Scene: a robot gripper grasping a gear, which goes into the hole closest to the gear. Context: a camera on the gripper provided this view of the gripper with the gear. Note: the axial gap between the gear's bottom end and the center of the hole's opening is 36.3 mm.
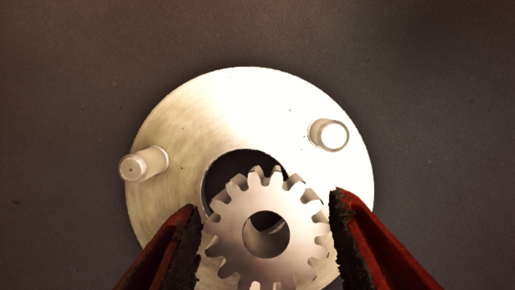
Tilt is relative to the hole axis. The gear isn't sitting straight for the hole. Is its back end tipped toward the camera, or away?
Toward
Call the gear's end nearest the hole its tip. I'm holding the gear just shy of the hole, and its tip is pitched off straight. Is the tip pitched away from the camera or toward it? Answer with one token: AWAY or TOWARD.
AWAY
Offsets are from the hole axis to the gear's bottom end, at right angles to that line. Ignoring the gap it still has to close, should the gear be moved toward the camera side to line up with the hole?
No
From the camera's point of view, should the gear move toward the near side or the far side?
Toward the far side.
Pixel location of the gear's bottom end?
(267, 215)
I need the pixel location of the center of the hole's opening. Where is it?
(246, 194)
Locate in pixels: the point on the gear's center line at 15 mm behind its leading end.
(266, 225)
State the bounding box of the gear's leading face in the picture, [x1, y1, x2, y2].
[218, 165, 319, 266]
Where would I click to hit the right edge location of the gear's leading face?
(318, 227)
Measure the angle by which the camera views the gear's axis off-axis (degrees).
14
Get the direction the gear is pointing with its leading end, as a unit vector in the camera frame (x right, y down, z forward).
[0.06, 0.00, 1.00]
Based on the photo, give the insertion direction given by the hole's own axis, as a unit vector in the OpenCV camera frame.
[0.06, -0.12, 0.99]
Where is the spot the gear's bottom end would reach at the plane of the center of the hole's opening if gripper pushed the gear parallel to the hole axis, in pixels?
(269, 190)
